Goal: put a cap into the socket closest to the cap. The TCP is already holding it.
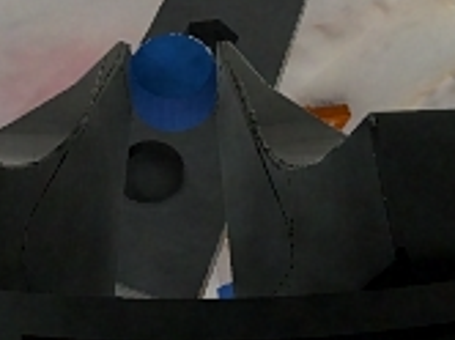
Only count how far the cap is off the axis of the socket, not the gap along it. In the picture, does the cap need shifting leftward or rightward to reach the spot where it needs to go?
It needs shifting leftward.

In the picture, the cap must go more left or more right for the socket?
More left

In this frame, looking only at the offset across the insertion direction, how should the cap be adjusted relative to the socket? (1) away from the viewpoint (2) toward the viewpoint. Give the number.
1

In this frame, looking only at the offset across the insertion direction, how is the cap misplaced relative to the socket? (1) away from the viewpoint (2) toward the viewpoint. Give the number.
2
